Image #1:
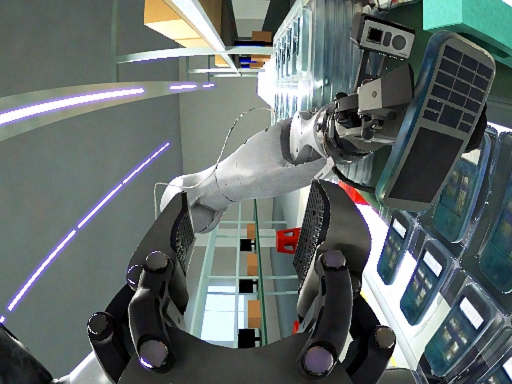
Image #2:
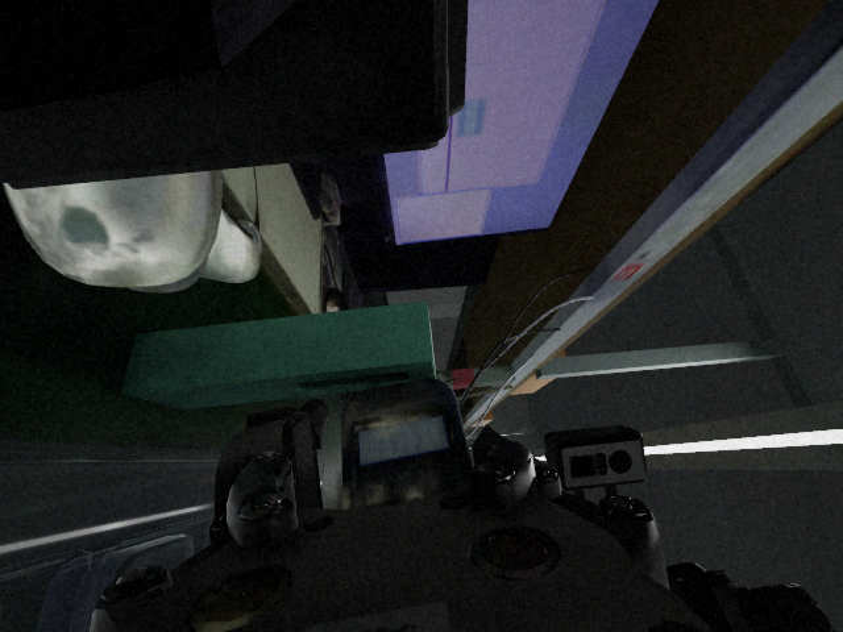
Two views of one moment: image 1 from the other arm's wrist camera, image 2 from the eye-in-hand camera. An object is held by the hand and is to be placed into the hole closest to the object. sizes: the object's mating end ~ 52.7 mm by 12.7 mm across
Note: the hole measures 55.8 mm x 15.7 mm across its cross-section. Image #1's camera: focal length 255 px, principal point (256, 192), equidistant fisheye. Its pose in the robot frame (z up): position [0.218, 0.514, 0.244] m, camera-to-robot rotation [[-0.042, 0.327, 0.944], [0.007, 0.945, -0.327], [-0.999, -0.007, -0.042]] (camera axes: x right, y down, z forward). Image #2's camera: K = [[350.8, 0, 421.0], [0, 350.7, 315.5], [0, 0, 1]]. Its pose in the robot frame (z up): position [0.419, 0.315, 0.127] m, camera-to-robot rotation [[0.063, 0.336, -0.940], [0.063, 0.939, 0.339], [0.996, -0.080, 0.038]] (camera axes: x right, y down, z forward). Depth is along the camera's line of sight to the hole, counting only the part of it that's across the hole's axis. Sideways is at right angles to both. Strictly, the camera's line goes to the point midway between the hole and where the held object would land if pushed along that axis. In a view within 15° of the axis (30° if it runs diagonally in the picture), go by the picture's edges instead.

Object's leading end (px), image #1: (469, 41)
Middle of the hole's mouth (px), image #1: (486, 46)
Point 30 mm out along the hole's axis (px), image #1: (482, 90)
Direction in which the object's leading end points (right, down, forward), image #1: [0.10, -0.77, -0.64]
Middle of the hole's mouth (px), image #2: (350, 381)
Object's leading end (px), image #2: (396, 386)
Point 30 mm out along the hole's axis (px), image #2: (350, 449)
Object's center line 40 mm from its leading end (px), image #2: (407, 473)
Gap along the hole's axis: 3.5 mm
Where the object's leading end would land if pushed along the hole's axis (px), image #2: (396, 379)
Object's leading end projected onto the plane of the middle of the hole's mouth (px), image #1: (469, 35)

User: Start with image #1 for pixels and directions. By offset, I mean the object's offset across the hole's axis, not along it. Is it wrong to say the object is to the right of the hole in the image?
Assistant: Yes

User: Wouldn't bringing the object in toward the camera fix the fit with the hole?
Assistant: No

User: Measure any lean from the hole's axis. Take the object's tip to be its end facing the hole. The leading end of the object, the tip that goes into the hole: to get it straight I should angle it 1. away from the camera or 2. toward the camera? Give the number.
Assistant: 1

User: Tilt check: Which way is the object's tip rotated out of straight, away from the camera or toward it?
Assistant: The tip is rotated 7° toward the camera.

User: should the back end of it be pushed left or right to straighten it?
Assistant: right

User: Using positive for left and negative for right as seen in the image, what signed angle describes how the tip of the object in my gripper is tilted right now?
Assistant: -14°

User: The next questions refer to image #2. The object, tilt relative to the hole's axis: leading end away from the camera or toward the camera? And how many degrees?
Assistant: Away, 15°

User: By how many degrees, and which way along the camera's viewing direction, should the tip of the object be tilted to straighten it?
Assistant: 15° toward the camera
